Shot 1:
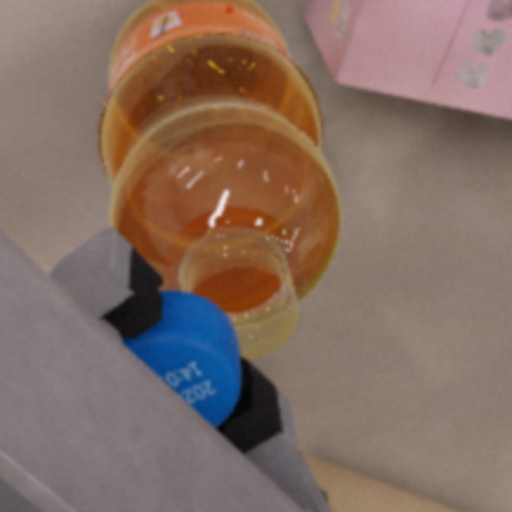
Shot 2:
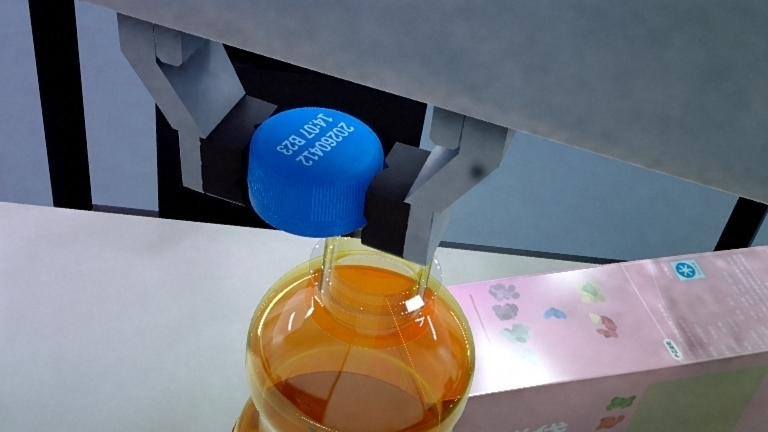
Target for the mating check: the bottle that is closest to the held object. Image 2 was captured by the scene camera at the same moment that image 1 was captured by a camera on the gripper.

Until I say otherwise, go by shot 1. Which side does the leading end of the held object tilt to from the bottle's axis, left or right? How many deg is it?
Right, 1.2°

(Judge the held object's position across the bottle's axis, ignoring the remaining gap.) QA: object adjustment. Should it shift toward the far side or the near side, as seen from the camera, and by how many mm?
Far side, 5.9 mm

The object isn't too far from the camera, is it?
No, it isn't.

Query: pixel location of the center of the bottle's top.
(238, 299)

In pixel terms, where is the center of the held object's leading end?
(169, 345)

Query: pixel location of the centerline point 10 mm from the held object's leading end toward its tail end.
(170, 377)

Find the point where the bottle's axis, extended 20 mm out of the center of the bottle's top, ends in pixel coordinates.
(248, 356)

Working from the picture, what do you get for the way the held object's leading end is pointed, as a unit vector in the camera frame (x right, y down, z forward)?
[-0.03, -0.44, 0.90]

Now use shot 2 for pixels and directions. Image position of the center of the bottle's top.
(377, 258)

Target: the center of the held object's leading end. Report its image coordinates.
(314, 195)

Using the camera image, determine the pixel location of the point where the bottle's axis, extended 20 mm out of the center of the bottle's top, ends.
(388, 193)

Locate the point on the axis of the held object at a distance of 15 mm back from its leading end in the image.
(318, 139)

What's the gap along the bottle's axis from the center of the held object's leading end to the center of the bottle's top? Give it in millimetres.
21.0 mm

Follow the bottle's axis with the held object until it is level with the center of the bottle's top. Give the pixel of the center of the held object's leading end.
(306, 265)

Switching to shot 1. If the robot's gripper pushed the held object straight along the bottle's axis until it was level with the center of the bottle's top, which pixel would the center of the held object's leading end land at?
(165, 286)
